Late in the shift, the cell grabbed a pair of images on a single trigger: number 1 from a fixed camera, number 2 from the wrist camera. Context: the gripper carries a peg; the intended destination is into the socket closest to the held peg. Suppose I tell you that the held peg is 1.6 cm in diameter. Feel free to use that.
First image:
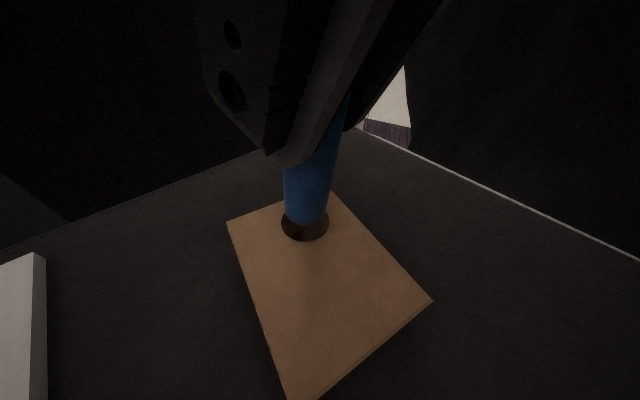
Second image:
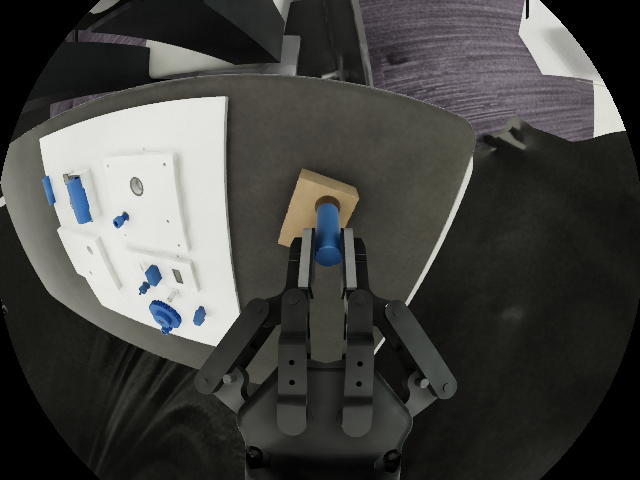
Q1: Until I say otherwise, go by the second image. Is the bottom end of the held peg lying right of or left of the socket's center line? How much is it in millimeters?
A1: Left, 0.1 mm

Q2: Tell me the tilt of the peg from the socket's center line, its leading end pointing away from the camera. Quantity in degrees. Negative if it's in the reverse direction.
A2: -5

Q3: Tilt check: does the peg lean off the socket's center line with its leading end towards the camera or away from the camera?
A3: Towards
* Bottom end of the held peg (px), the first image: x=305, y=209
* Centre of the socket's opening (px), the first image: x=305, y=220
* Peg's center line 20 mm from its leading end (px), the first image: x=308, y=169
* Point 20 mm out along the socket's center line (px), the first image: x=304, y=184
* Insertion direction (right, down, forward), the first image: [-0.04, 0.70, 0.72]
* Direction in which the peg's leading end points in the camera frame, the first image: [-0.11, 0.66, 0.74]
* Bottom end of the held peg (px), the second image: x=327, y=211
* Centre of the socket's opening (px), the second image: x=327, y=207
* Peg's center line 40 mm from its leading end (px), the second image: x=328, y=246
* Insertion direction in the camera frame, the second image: [0.03, -0.55, 0.83]
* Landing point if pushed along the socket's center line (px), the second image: x=327, y=207
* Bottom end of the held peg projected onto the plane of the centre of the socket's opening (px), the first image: x=305, y=221

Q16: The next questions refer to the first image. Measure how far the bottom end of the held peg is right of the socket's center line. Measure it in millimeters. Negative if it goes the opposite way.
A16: 0.0

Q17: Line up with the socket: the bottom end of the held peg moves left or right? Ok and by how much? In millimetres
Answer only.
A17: 0.0 mm
